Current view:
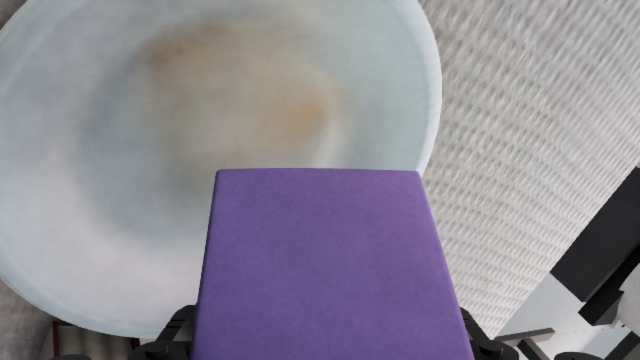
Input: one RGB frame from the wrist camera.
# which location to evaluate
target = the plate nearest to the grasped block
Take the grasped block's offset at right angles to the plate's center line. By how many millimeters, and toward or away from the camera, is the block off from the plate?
17 mm away from the camera.
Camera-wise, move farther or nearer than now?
Nearer
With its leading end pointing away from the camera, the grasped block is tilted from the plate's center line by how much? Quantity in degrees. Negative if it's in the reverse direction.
-4
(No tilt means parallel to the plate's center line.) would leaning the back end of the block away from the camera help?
no
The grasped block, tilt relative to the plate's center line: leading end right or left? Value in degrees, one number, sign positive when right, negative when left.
+26
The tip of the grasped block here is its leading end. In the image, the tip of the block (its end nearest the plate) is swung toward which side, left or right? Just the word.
right
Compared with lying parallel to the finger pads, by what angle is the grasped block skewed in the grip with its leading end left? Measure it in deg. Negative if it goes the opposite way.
+1
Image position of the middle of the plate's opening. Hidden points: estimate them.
(242, 183)
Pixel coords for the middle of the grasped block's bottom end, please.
(314, 227)
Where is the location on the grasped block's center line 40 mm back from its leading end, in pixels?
(317, 335)
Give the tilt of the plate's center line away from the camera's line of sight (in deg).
41°
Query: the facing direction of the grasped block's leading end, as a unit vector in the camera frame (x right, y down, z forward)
[-0.03, -0.78, 0.63]
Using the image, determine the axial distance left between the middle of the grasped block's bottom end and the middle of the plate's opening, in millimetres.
22 mm
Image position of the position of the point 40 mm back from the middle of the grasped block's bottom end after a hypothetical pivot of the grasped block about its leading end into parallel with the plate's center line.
(369, 310)
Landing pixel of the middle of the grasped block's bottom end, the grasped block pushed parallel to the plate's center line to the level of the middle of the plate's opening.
(290, 192)
